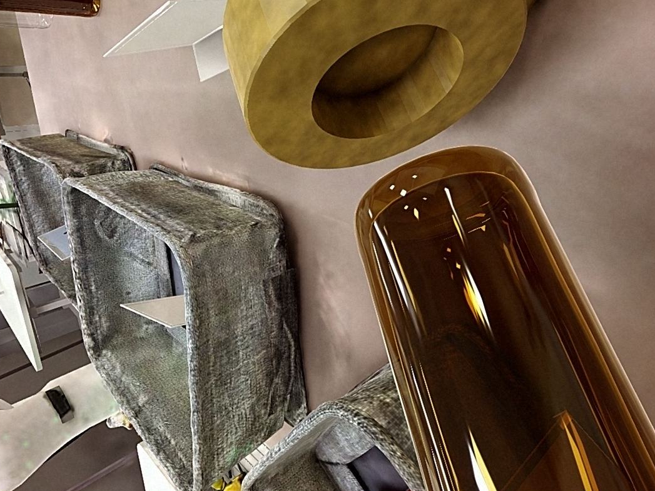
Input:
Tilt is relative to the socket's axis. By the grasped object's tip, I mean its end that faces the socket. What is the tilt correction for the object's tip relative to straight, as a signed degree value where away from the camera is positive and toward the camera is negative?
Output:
-6°

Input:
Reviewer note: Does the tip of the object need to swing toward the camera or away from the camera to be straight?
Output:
The tip needs to swing 6° toward the camera.

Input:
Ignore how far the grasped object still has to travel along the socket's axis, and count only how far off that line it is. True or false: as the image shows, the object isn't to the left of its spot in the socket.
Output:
False

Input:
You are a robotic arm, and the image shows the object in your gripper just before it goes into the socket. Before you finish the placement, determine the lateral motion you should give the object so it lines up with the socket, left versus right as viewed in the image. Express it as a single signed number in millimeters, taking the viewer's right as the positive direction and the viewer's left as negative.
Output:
+1 mm

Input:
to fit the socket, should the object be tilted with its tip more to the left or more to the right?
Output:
left
